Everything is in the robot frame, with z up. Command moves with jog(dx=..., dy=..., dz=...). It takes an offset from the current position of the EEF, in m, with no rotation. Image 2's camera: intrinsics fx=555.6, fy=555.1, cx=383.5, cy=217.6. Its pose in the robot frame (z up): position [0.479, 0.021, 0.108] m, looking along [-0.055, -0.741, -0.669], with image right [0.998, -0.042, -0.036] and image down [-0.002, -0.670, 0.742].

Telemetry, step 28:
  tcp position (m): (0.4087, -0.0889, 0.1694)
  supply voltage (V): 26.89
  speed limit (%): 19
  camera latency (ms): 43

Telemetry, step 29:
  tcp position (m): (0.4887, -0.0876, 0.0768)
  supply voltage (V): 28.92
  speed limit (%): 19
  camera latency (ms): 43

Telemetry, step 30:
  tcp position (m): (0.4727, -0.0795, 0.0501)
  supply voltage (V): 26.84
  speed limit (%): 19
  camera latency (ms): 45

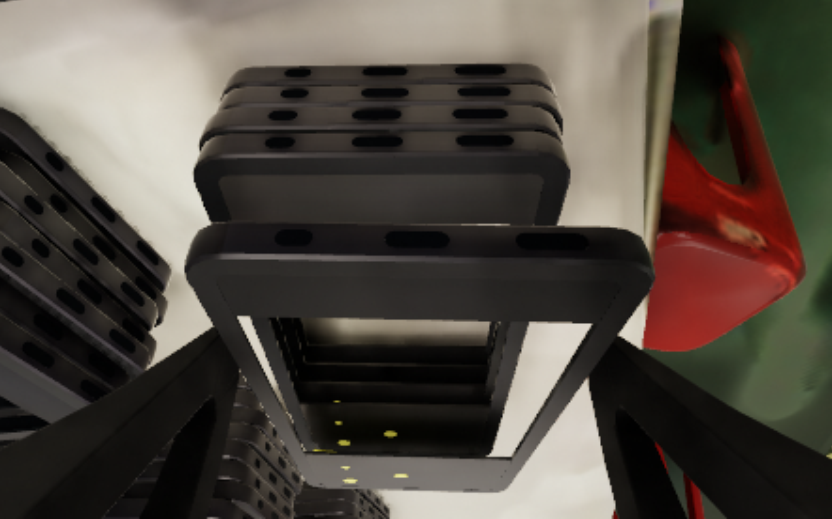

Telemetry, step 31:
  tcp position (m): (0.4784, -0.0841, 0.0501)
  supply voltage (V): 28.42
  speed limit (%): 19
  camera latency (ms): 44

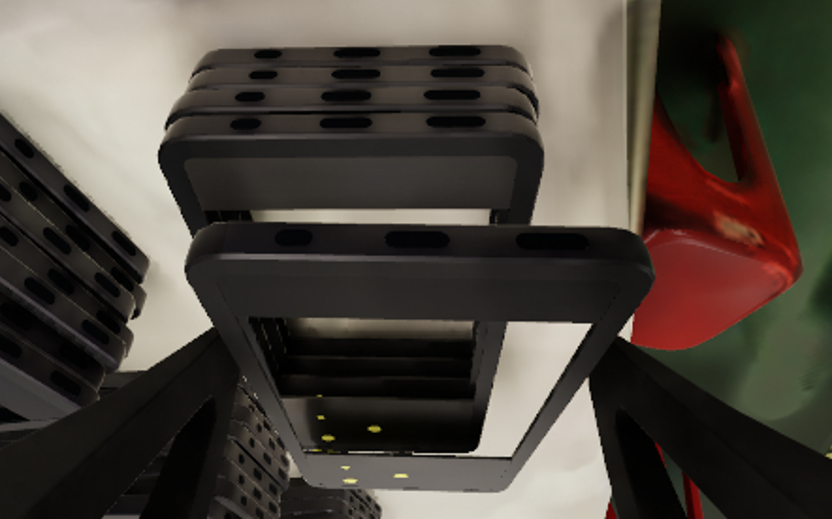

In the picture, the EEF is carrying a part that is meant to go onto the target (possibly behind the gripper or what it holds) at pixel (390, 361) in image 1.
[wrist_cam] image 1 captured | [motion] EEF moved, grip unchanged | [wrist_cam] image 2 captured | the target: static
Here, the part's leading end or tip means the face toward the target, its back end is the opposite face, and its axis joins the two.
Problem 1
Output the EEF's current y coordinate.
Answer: -0.0841
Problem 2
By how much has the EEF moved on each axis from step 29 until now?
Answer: (-0.0103, 0.0035, -0.0267)
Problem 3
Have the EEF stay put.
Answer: jog(dx=0.0000, dy=0.0000, dz=0.0000)
